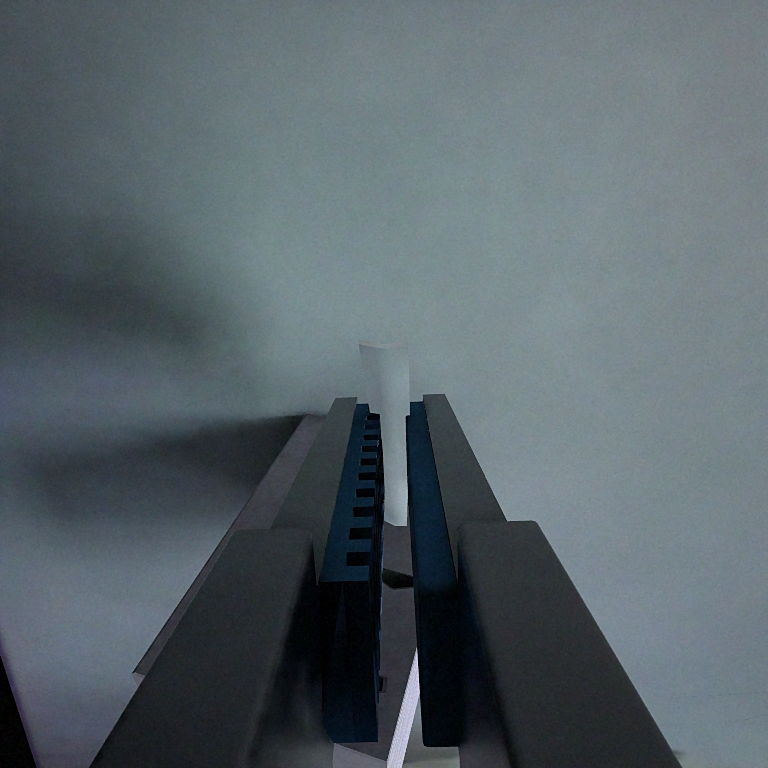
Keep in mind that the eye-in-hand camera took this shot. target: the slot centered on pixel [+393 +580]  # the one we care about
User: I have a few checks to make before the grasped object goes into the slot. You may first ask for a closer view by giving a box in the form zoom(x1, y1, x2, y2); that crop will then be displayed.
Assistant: zoom(270, 390, 530, 650)
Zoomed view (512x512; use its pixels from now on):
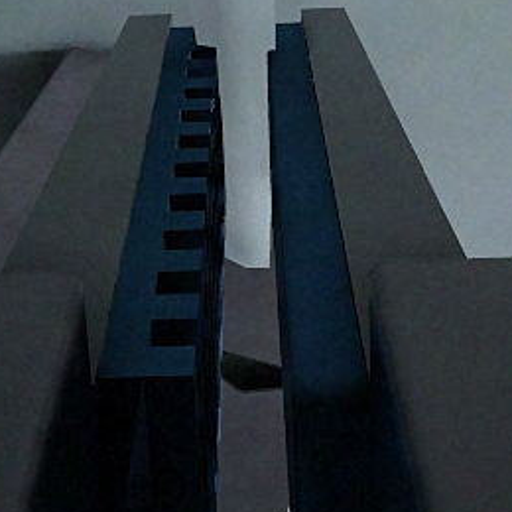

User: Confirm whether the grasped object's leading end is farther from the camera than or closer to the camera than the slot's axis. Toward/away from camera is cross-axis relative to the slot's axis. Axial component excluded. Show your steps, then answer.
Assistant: Leading end at (245,260), slot at (244,374)
Gap along the axis ≈ 7.7 mm
Pushed straight in, it lands at (243,310)
Its miss has a component of 64.0 px farther from the camera
Scale that way ≈ 8.41 px/mm
Offset = 64.0 / 8.41 = 7.6 mm
Answer: Farther

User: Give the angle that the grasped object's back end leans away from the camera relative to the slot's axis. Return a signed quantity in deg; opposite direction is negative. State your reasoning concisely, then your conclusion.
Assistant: If it were straight, the grasped object would be seen about 40° from end-on
It's seen about 28° from end-on
Its back end leans 40 - 28 = 12° closer to the camera, so its leading end points farther from the camera
Answer: -12
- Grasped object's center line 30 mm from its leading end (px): (232,79)
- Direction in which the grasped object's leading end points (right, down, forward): [0.05, 0.66, 0.75]
